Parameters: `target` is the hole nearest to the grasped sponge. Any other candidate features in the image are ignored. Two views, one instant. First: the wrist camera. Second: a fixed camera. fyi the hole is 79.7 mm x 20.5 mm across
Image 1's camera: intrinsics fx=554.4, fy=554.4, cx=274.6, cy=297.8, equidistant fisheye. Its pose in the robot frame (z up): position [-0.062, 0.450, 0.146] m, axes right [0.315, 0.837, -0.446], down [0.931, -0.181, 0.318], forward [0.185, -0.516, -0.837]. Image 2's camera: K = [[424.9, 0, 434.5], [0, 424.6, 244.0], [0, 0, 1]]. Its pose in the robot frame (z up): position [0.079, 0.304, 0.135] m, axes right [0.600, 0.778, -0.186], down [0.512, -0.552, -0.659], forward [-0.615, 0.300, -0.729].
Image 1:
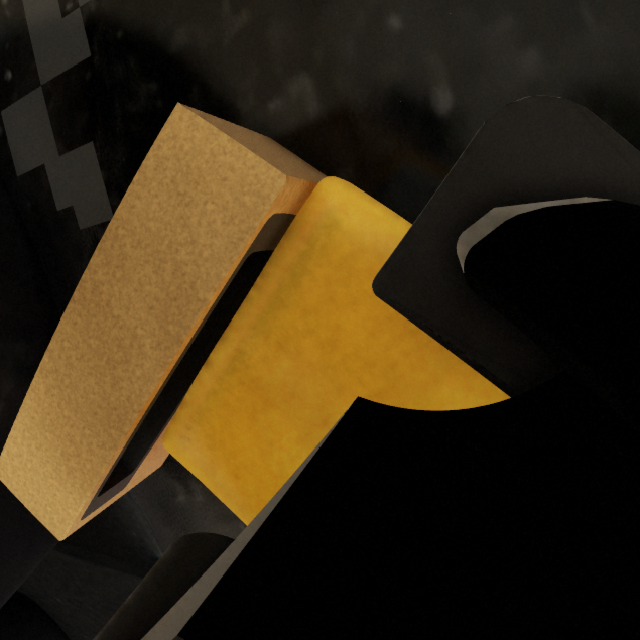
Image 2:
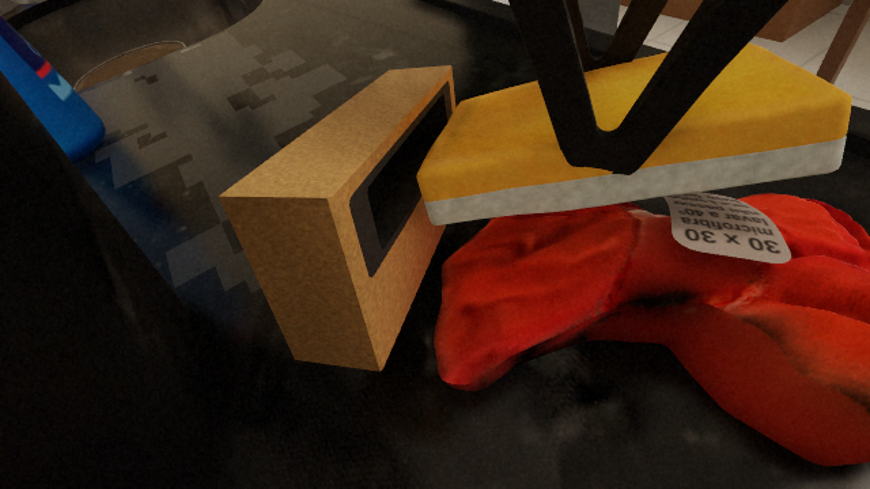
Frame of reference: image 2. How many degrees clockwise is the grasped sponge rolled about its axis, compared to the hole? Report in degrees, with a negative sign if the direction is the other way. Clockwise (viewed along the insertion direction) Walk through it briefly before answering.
Across its leading end, its midline runs from (439, 130) to (452, 177)
Matched to the hole, that would run from (438, 131) to (452, 177)
So it's rolled about 1° clockwise
Final answer: +1
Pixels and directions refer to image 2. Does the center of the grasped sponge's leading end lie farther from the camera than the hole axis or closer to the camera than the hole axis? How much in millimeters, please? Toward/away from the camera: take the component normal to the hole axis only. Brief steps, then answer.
Image 2: leading end at (446, 155), hole at (418, 159)
Image 1: leading end at (249, 316), hole at (180, 383)
Let g be the gap along the axis, d the offset away from image 2's camera, and s the offset downward in image 2
s ≈ -1.3 mm
In image 2 it looks 10.5 mm out along the axis: 0.95 g + 0.32 d = 10.5
In image 1 it looks -22.9 mm across the axis (down is positive): -0.99 d - 0.13 s = -22.9
Solving: g = 3.2 mm, d = 23.3 mm
Final answer: 23.3 mm farther
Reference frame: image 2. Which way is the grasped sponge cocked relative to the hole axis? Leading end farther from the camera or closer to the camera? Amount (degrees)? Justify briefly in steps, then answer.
If it were straight, the grasped sponge would be seen about 75° from end-on
It's seen about 73° from end-on
Its rear end leans 75 - 73 = 2° closer to the camera, so its leading end points farther from the camera
Final answer: 2° farther
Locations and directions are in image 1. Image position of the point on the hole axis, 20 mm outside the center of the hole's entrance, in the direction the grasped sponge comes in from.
(243, 436)
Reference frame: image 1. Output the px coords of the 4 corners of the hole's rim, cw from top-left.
(250, 252), (282, 247), (134, 470), (94, 500)
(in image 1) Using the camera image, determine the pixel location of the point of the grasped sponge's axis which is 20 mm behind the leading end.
(311, 368)
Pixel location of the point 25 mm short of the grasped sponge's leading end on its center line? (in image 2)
(511, 141)
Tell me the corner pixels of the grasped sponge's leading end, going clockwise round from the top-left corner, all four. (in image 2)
(457, 101), (468, 142), (429, 229), (411, 174)
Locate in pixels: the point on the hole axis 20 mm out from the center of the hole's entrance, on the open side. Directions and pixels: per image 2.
(478, 158)
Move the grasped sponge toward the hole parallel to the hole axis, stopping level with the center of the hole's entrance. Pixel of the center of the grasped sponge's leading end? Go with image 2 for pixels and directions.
(438, 155)
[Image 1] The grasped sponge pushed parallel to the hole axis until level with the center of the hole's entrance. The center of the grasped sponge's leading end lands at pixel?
(239, 308)
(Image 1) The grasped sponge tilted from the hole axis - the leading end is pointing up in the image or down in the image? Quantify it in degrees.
2° up
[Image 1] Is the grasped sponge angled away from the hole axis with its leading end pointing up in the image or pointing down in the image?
up
